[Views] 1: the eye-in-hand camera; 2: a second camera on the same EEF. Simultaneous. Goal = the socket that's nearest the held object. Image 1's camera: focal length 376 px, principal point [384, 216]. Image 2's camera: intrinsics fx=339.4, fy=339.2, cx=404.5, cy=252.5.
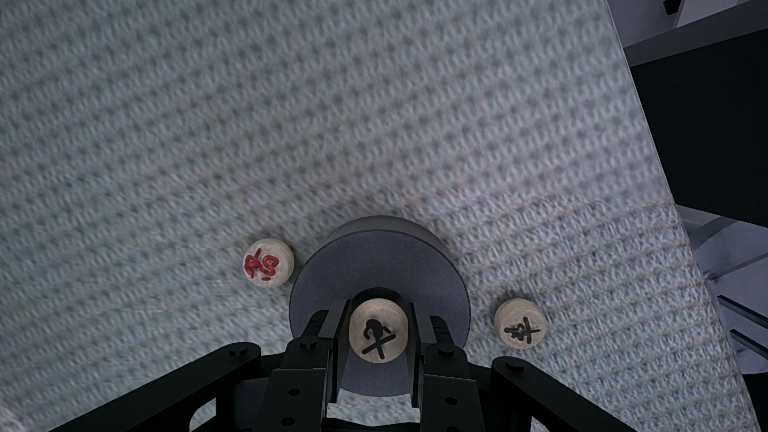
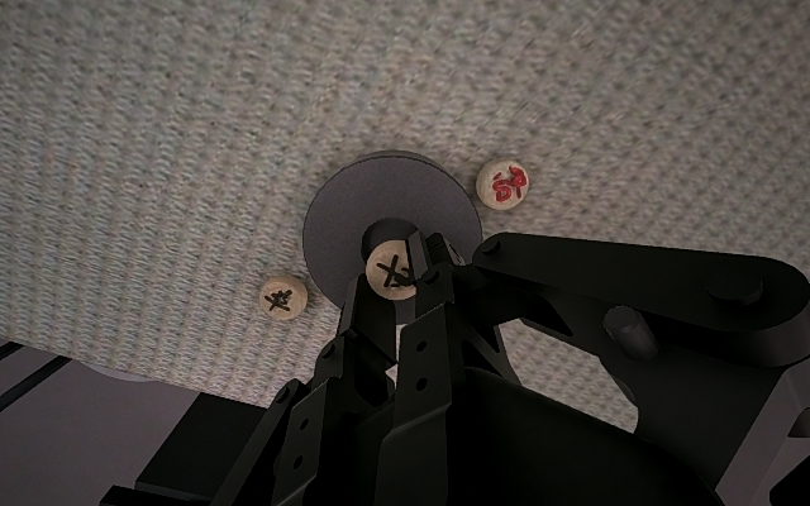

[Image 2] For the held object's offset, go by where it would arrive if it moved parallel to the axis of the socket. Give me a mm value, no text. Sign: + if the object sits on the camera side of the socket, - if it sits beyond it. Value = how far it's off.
-2.7
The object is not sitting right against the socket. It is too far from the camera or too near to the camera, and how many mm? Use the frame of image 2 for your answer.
Too far from the camera, by 2.7 mm.
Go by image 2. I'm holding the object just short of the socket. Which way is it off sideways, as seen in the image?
Right.
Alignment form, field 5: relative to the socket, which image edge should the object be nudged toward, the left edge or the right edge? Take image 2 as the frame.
Left edge
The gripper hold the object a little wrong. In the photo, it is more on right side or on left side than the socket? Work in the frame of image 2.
Right side
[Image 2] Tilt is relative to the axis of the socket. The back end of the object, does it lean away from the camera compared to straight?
Yes
